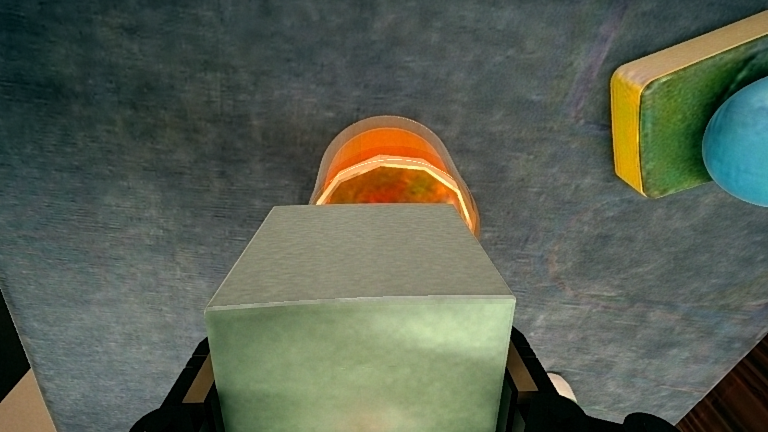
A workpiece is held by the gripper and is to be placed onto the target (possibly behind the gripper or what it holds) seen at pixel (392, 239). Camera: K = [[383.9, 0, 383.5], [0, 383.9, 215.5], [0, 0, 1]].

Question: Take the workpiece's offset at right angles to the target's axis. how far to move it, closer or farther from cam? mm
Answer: closer, 3.4 mm

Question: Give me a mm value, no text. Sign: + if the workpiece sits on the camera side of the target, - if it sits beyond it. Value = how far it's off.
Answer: -3.4

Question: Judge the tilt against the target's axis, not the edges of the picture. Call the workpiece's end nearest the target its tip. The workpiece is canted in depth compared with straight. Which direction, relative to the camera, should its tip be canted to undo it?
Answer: Toward the camera

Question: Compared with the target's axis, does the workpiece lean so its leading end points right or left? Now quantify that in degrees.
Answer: 1° left
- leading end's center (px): [365, 281]
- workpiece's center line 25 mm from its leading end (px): [365, 317]
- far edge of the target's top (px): [394, 305]
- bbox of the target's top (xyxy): [303, 157, 480, 304]
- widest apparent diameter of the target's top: 178 px
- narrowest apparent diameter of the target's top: 147 px
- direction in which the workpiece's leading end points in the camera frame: [-0.04, -0.37, 0.93]
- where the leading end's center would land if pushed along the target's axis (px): [365, 246]
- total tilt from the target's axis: 9°
